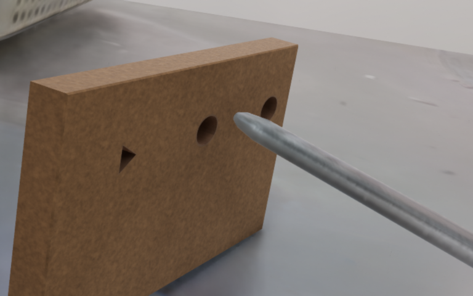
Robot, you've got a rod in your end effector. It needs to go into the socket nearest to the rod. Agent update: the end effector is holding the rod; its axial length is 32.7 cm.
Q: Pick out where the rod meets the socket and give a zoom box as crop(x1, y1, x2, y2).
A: crop(150, 10, 350, 210)
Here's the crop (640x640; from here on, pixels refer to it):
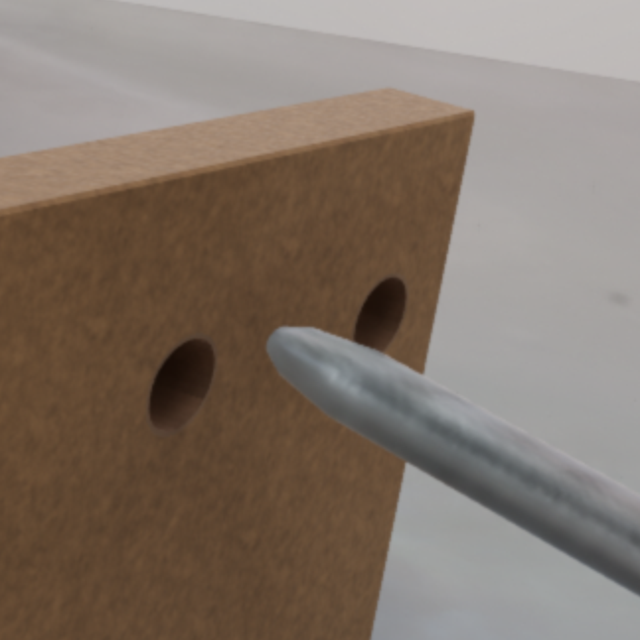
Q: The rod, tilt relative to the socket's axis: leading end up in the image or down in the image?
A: Up
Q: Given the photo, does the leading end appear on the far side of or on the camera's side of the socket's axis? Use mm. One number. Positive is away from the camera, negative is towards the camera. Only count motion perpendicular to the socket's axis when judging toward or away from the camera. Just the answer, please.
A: 0.0
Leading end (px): [277, 339]
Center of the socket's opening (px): [182, 385]
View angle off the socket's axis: 63°
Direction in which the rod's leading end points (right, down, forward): [-0.79, -0.46, 0.42]
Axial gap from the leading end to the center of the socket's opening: 12.1 mm
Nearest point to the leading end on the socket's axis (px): [254, 409]
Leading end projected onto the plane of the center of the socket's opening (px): [204, 316]
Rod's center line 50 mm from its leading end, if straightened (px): [597, 443]
